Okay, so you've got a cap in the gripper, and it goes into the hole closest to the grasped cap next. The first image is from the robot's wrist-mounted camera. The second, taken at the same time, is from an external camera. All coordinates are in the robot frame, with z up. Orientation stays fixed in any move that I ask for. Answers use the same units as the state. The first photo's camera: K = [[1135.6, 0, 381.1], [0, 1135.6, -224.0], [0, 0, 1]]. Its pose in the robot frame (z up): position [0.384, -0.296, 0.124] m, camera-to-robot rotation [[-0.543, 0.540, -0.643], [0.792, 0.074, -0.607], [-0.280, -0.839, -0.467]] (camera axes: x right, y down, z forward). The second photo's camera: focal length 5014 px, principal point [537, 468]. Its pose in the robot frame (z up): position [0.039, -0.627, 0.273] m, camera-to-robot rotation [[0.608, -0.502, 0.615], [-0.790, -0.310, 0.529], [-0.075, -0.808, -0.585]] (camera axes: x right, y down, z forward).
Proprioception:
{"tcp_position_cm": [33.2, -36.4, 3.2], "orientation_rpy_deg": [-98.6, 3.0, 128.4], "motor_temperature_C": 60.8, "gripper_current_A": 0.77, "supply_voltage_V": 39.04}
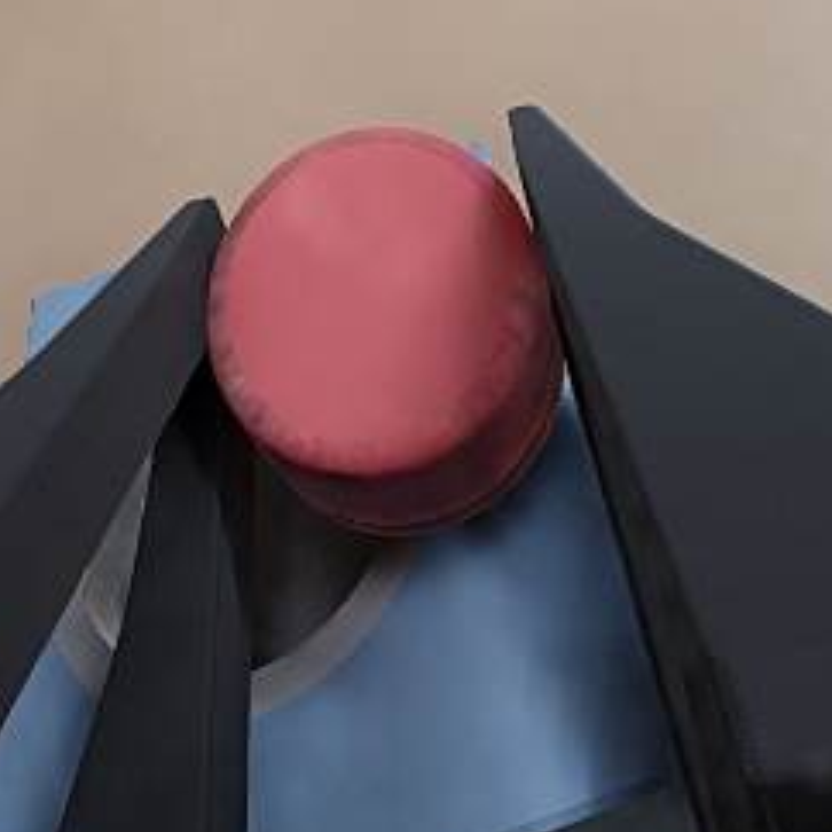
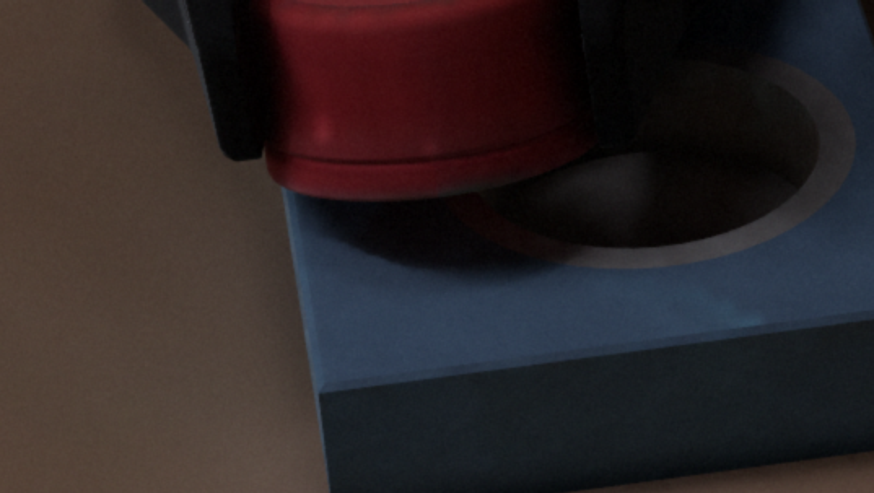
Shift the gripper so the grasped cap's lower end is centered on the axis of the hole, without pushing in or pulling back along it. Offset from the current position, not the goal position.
[1.7, -1.2, 0.0]
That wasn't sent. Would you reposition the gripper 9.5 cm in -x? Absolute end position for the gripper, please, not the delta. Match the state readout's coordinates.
[23.7, -36.4, 3.2]
